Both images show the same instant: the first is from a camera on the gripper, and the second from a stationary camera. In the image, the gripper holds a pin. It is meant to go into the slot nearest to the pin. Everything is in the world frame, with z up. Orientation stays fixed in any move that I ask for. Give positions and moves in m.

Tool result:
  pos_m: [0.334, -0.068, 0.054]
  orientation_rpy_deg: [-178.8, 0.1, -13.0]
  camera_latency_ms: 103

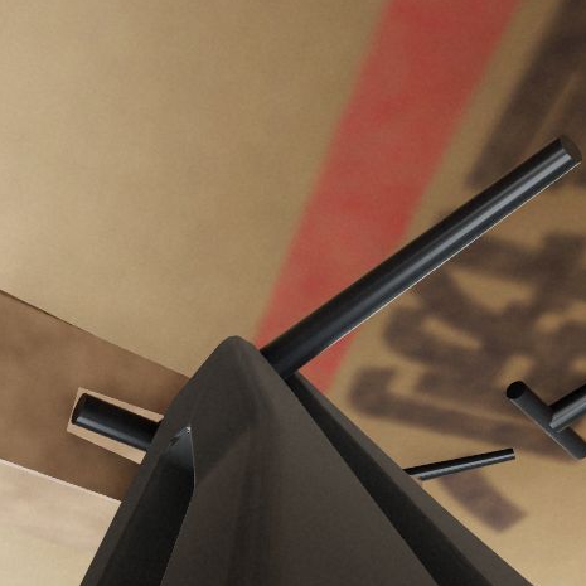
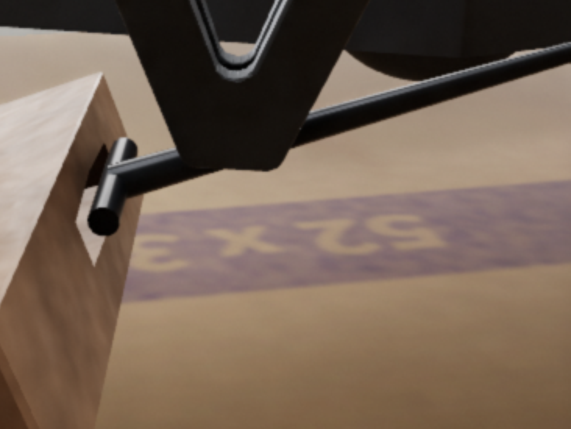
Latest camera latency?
103 ms
